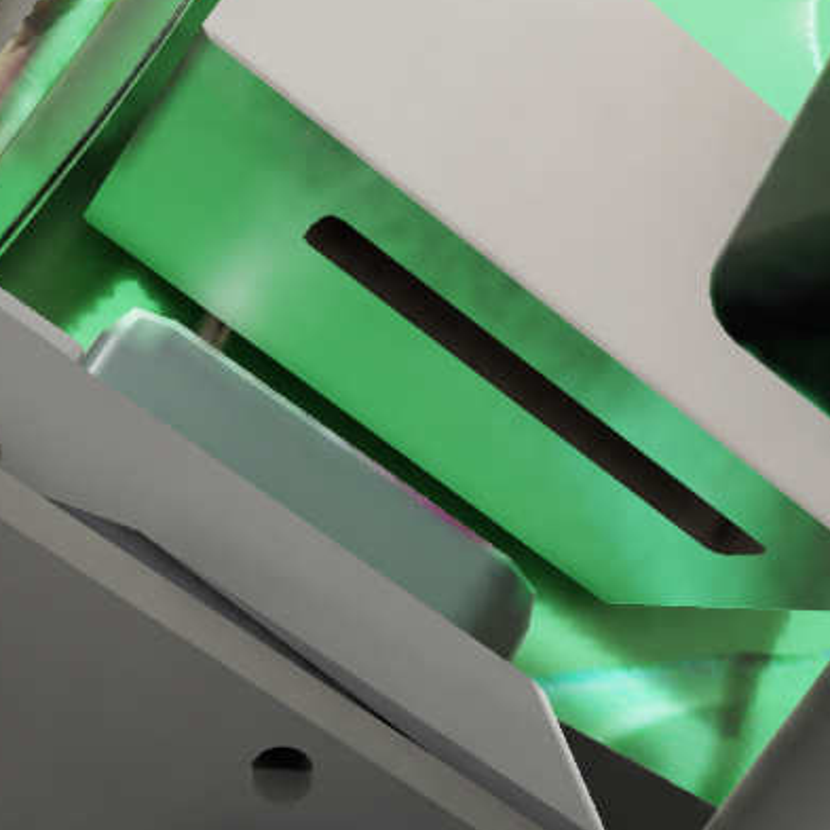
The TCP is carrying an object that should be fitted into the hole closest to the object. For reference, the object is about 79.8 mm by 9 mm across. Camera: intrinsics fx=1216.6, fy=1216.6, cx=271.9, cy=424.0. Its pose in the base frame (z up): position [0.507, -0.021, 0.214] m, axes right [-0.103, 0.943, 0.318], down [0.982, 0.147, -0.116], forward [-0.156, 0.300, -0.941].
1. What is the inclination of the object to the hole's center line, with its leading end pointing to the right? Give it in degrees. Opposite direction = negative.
-1
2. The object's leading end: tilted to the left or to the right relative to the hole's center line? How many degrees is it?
left, 1°
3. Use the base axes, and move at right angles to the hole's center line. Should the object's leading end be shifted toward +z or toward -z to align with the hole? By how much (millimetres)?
+z, 15.9 mm
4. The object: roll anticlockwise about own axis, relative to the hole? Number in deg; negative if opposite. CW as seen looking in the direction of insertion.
1
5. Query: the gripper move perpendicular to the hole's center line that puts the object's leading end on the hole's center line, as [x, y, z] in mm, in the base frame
[7.7, 15.3, 15.9]
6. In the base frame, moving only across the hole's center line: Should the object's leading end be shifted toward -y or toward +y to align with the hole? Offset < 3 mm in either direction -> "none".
+y
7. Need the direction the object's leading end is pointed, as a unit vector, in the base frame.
[-0.90, 0.44, -0.03]
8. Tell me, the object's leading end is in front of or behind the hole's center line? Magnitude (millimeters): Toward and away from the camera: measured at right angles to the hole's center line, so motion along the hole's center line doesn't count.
behind, 9.5 mm
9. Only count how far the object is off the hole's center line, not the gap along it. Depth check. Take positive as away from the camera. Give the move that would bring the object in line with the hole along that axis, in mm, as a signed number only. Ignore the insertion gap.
-9.5
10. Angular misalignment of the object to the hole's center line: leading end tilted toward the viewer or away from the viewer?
away
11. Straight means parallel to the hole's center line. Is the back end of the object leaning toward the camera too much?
Yes
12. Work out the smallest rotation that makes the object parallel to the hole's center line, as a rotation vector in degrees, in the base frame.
[1, 2, -1]
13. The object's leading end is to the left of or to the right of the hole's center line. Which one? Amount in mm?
left, 21.4 mm
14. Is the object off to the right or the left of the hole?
It's off to the left.
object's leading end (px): (342, 446)
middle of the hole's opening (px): (538, 397)
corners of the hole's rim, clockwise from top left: (297, 236), (330, 210), (774, 554), (715, 555)
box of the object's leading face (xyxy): [140, 299, 539, 575]
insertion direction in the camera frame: [0.52, -0.81, 0.27]
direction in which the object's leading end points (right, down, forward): [0.50, -0.81, 0.30]
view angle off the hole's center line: 67°
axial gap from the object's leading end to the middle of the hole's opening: 18.9 mm
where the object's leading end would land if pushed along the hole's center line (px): (403, 347)
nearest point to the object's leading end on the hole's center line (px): (478, 503)
